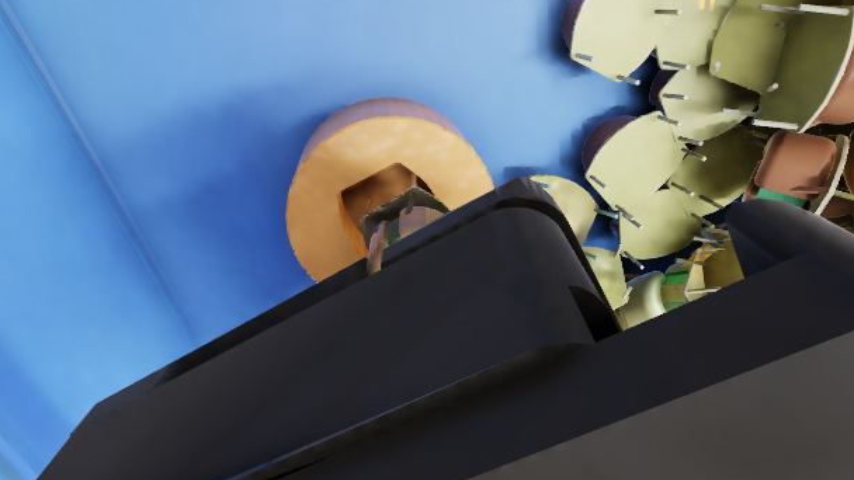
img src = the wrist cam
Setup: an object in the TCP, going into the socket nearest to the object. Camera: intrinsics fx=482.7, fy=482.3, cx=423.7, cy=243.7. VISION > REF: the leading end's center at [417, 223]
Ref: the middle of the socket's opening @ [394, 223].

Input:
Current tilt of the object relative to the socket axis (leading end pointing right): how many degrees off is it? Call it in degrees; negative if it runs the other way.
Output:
6

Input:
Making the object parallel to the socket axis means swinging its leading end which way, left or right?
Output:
Left

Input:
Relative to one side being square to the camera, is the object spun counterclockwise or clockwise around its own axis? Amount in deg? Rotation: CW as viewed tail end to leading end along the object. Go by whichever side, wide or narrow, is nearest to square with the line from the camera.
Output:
Counterclockwise, 32°

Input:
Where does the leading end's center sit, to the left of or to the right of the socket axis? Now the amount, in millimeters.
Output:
Right, 7 mm

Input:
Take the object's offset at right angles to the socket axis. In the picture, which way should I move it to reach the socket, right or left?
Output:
left
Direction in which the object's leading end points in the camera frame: [-0.02, -0.50, 0.87]
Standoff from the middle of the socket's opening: 1 mm
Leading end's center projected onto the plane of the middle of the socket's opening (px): [416, 221]
